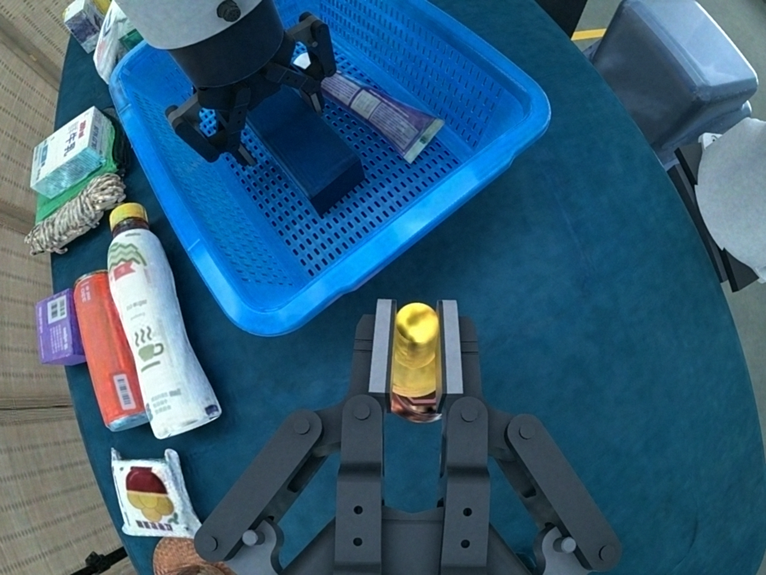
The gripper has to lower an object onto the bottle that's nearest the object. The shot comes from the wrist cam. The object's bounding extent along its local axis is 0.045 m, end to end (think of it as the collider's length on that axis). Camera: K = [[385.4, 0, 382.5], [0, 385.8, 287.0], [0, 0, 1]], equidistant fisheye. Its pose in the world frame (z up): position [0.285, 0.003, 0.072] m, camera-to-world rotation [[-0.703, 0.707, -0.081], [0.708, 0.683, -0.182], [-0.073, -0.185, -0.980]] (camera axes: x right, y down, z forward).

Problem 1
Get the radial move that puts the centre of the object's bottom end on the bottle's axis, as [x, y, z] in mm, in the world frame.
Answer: [2.0, 9.6, 0.0]
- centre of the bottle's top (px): [423, 377]
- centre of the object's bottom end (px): [412, 360]

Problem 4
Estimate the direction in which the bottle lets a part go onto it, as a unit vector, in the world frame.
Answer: [0.00, 0.00, -1.00]

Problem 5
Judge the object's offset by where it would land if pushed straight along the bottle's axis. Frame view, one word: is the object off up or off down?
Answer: up

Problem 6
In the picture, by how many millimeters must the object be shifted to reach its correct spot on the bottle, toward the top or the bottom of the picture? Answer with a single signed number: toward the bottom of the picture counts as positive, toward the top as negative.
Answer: +8.2 mm

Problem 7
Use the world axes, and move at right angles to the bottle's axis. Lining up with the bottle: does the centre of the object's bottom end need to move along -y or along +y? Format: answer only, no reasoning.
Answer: +y

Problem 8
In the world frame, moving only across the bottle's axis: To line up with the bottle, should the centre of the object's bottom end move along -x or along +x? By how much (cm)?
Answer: +x, 0.20 cm

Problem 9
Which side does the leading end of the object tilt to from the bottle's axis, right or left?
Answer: left

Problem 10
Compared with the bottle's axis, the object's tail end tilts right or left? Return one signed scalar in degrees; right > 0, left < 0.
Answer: 2
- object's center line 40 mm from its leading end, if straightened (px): [413, 361]

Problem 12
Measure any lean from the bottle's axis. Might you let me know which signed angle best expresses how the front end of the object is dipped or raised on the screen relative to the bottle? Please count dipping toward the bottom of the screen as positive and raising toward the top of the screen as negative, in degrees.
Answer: +18°

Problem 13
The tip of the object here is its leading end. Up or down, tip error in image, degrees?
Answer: Down 18°
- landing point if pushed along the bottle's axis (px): [412, 360]

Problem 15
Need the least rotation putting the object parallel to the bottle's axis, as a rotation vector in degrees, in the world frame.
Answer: [-11, 14, 0]

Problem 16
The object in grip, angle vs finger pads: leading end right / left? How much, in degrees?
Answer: left, 1°

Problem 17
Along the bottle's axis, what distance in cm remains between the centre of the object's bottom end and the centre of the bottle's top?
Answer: Can't tell exactly from nearly end-on: roughly 0.00 to 1.30 cm. A look from the side would help.
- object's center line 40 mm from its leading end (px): [416, 327]
